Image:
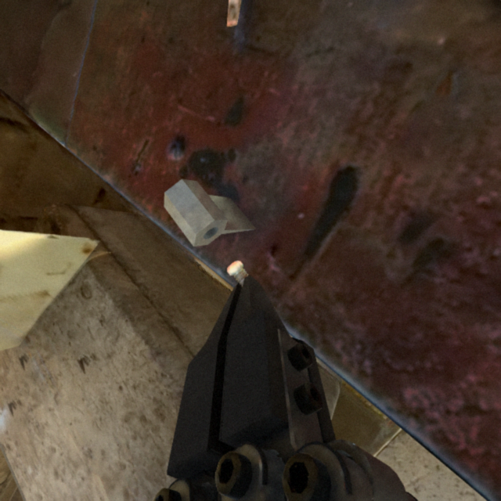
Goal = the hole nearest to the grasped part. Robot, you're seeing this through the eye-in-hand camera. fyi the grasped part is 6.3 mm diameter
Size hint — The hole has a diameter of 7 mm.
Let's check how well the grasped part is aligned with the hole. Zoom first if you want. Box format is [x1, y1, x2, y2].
[170, 200, 270, 300]
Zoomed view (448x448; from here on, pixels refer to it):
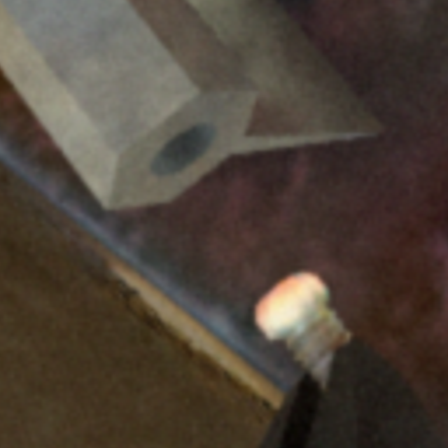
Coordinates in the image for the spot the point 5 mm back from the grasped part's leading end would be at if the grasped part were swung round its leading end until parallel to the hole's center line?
(313, 334)
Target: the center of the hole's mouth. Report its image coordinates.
(183, 150)
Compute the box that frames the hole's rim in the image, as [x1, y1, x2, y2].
[150, 122, 216, 177]
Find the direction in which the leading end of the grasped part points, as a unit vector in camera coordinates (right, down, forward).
[-0.62, -0.77, 0.17]
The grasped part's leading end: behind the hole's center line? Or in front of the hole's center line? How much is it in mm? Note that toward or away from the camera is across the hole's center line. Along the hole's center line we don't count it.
In front, 2.8 mm
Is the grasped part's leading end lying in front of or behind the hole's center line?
In front
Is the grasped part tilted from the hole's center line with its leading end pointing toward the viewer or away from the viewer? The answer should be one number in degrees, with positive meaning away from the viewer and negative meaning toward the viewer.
-7
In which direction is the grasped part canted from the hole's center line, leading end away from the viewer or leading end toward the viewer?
Toward
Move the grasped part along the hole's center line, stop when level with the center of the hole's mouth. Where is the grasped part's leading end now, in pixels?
(168, 146)
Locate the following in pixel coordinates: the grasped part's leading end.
(278, 288)
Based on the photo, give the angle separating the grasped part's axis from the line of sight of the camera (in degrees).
80°
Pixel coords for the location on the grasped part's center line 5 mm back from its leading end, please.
(314, 334)
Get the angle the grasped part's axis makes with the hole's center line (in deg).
7°
